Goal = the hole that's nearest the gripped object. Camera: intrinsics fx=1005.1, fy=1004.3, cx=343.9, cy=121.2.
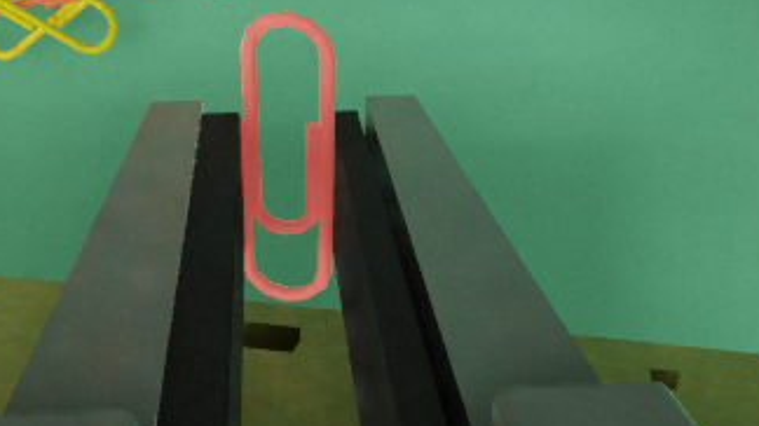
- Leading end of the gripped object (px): [286, 299]
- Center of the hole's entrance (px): [243, 334]
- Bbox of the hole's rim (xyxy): [186, 317, 300, 352]
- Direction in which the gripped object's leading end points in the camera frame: [-0.02, 0.85, 0.52]
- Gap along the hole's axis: 0.59 cm
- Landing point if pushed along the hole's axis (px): [287, 353]
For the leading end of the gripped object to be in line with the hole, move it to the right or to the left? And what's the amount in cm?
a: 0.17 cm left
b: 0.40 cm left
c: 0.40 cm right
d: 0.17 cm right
b
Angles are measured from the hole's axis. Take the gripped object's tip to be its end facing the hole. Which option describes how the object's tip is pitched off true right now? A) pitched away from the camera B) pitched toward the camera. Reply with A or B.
A
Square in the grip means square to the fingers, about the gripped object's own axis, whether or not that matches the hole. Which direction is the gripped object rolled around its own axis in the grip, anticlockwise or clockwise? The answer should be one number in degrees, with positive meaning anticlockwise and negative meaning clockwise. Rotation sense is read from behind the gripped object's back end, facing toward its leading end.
-15
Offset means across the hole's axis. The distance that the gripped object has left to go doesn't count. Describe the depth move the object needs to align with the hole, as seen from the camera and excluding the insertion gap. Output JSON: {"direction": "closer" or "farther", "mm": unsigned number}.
{"direction": "farther", "mm": 3.1}
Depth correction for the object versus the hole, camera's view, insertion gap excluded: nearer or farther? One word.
farther
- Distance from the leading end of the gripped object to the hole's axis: 0.50 cm
